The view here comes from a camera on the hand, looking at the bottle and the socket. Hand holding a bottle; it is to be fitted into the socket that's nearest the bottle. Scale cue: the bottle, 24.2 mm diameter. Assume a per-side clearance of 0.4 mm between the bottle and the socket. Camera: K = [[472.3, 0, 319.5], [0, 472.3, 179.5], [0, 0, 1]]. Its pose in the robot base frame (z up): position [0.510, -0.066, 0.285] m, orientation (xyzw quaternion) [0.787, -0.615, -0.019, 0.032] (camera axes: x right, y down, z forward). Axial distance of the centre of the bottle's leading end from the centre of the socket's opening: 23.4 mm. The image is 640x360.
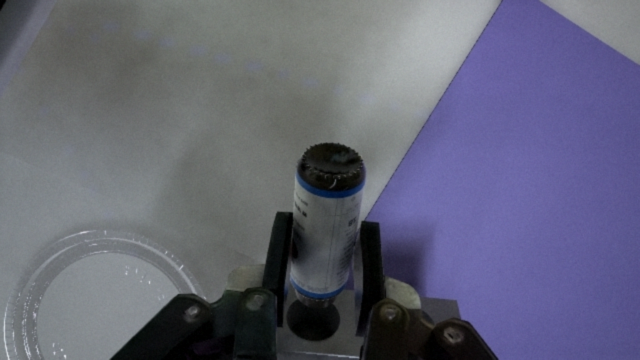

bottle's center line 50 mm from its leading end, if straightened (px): (328, 200)
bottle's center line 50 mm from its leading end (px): (327, 203)
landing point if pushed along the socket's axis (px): (312, 324)
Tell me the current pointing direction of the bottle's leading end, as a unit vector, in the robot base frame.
[-0.81, -0.12, -0.57]
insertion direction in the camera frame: [-0.09, 0.80, 0.60]
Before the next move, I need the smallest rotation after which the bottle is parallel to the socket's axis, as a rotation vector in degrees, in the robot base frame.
[0, 2, 0]
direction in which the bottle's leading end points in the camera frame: [-0.08, 0.78, 0.63]
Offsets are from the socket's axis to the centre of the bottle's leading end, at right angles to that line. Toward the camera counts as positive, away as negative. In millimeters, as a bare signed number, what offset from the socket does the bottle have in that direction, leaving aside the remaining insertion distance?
4
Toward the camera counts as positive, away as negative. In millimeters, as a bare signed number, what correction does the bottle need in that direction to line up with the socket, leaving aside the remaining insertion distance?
-4
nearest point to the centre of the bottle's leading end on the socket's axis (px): (317, 284)
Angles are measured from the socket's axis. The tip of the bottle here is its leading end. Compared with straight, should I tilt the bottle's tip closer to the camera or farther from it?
Closer to the camera.
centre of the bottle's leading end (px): (316, 290)
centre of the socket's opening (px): (313, 317)
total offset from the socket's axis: 4 mm
